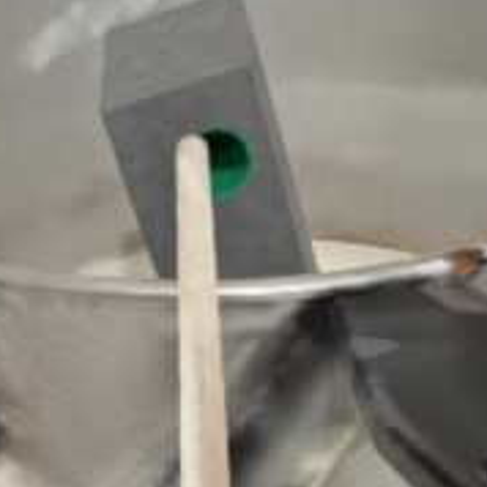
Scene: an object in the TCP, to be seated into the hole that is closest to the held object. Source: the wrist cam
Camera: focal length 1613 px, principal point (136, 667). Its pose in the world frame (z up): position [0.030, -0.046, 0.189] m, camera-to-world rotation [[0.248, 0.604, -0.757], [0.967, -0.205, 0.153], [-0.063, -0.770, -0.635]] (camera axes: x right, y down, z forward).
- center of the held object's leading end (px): (192, 149)
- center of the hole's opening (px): (217, 161)
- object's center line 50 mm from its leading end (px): (194, 256)
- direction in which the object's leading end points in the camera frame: [0.02, -0.57, 0.82]
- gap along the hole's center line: 4.4 mm
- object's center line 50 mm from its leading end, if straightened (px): (196, 284)
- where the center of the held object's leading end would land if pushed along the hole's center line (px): (191, 139)
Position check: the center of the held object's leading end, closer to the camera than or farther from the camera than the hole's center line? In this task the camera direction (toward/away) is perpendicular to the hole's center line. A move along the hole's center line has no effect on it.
closer
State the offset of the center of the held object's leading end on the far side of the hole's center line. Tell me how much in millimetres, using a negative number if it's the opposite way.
-4.2
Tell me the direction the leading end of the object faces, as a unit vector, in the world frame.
[-0.96, 0.26, -0.08]
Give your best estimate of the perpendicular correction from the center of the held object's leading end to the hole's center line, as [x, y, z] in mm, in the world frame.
[1.1, 4.1, -4.1]
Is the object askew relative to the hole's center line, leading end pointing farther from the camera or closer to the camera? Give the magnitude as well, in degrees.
farther, 5°
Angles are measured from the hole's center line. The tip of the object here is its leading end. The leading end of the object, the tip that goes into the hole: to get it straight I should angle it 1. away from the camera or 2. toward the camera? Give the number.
2
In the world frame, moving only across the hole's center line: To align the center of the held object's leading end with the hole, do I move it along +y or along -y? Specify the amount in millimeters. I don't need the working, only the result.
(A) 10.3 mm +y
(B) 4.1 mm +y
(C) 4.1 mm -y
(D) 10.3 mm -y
B
